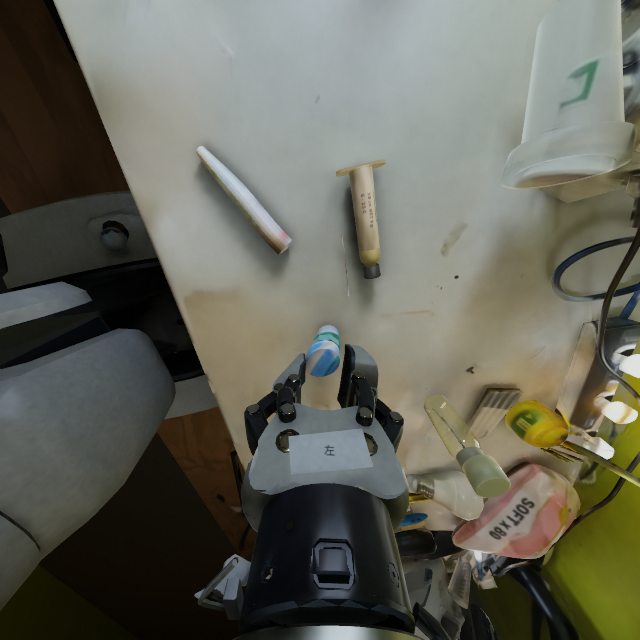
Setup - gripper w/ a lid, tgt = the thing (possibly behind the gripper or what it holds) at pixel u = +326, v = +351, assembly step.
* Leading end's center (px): (322, 354)
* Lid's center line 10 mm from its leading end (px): (323, 360)
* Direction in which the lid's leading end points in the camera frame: [-0.01, -0.47, 0.88]
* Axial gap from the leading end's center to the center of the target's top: 0.5 cm
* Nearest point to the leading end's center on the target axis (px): (326, 354)
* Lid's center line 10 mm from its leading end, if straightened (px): (322, 359)
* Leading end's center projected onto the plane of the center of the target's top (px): (322, 351)
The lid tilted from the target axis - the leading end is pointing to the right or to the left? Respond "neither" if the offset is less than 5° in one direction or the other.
neither
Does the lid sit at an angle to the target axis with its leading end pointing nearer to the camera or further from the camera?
Nearer
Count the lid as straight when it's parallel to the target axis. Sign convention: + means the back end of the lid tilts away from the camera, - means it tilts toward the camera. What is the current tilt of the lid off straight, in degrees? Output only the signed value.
+5
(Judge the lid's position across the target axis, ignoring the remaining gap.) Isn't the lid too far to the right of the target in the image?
No
